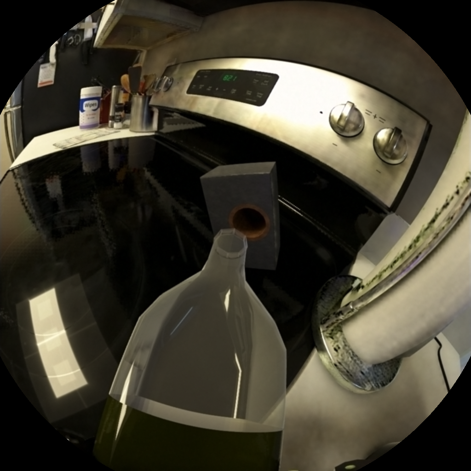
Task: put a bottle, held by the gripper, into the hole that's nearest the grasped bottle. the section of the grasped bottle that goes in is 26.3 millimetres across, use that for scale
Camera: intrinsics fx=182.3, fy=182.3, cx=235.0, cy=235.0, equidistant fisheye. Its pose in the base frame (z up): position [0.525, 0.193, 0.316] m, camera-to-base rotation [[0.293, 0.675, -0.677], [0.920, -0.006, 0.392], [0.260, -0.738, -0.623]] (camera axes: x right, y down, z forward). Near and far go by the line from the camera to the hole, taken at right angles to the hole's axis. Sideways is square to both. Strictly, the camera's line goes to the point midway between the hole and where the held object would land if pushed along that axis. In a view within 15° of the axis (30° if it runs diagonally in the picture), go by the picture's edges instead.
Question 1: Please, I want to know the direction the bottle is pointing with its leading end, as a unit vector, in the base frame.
[-0.91, 0.42, -0.02]
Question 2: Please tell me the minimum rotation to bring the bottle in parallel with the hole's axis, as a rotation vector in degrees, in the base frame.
[1, 1, -11]
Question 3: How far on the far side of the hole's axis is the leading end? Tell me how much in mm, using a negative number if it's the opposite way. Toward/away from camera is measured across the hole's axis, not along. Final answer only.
-0.4
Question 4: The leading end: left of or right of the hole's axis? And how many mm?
left, 6.2 mm
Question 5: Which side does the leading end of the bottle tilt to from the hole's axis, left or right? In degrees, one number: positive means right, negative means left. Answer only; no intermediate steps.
-11
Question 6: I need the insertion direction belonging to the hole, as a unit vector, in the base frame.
[-0.81, 0.58, 0.00]
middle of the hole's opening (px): (248, 223)
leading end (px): (230, 241)
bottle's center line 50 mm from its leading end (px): (218, 298)
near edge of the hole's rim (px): (256, 210)
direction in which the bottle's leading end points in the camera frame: [0.12, -0.60, 0.79]
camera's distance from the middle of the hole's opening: 16.3 cm
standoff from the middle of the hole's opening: 33.6 mm
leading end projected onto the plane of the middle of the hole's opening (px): (242, 219)
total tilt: 11°
